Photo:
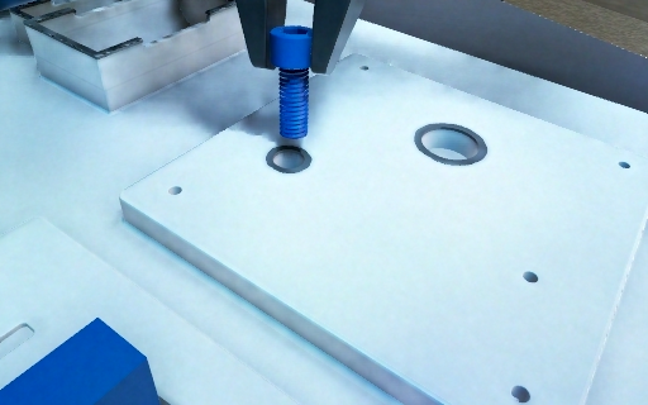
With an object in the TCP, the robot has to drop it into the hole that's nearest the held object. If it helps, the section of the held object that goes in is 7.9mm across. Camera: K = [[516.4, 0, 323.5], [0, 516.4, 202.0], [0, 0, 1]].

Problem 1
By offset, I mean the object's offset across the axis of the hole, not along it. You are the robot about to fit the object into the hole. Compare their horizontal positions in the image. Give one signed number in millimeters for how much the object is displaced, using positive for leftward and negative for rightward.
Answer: -1.2 mm
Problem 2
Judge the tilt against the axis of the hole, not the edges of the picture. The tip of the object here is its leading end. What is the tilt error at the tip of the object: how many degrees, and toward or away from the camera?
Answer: 9° toward the camera
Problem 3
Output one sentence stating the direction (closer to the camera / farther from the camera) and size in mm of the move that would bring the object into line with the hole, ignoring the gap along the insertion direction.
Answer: Move it 4.5 mm closer to the camera.
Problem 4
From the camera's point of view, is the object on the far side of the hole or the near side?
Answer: The far side
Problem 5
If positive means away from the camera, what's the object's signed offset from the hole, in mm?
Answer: +4.5 mm
